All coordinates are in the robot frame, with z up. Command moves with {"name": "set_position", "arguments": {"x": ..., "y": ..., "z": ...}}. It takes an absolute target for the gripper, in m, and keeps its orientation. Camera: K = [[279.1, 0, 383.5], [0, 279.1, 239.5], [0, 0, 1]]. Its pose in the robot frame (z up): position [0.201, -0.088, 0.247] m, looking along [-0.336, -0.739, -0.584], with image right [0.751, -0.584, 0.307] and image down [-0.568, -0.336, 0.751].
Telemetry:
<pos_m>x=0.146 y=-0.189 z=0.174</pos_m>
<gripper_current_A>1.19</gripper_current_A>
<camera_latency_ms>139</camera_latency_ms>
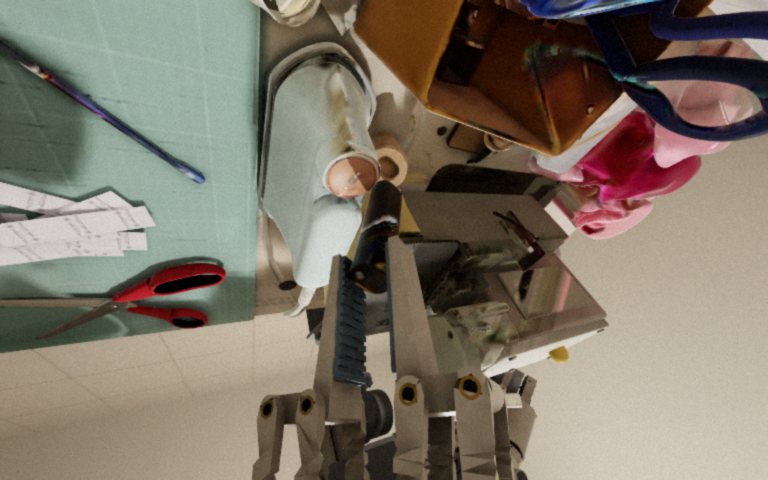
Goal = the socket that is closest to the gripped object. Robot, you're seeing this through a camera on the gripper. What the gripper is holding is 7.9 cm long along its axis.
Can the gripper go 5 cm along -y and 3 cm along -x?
{"name": "set_position", "arguments": {"x": 0.116, "y": -0.239, "z": 0.174}}
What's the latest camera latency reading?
139 ms
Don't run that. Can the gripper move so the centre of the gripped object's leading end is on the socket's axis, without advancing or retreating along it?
{"name": "set_position", "arguments": {"x": 0.142, "y": -0.184, "z": 0.171}}
